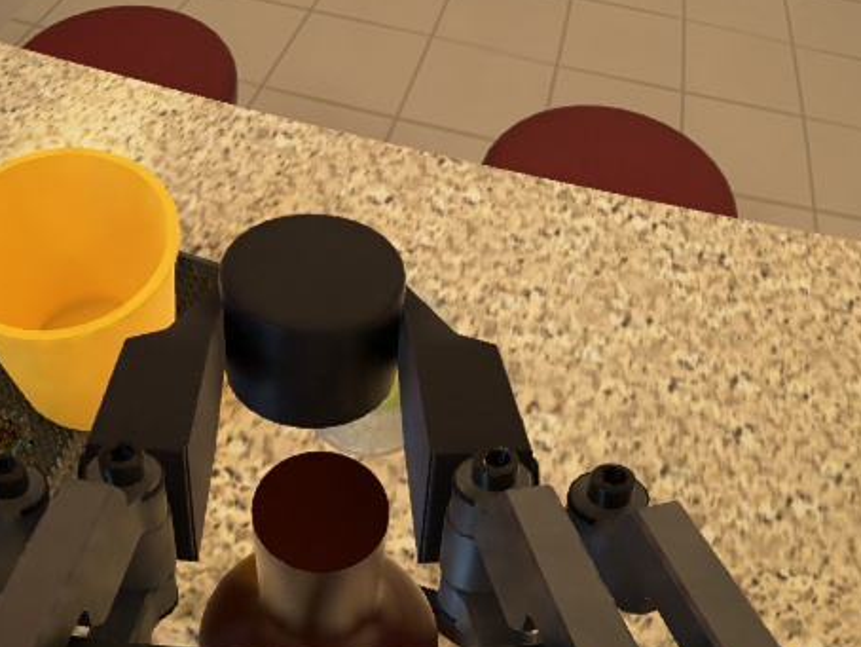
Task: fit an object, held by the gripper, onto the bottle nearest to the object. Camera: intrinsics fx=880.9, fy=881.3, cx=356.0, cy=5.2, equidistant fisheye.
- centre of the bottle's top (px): (320, 508)
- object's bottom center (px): (311, 364)
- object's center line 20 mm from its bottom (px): (312, 282)
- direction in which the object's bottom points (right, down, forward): [-0.04, 0.92, 0.38]
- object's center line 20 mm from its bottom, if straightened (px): (311, 301)
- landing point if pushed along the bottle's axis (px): (311, 446)
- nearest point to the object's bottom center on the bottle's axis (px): (321, 436)
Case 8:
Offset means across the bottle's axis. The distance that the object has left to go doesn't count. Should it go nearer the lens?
Yes
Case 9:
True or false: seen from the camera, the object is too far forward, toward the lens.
False
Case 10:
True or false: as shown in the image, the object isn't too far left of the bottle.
False
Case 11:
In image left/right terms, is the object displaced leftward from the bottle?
Yes
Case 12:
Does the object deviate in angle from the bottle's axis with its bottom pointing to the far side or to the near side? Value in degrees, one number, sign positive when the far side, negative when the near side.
-12.1
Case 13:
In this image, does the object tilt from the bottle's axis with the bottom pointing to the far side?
no
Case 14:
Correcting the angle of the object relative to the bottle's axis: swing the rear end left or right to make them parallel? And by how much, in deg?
left, 0.4°
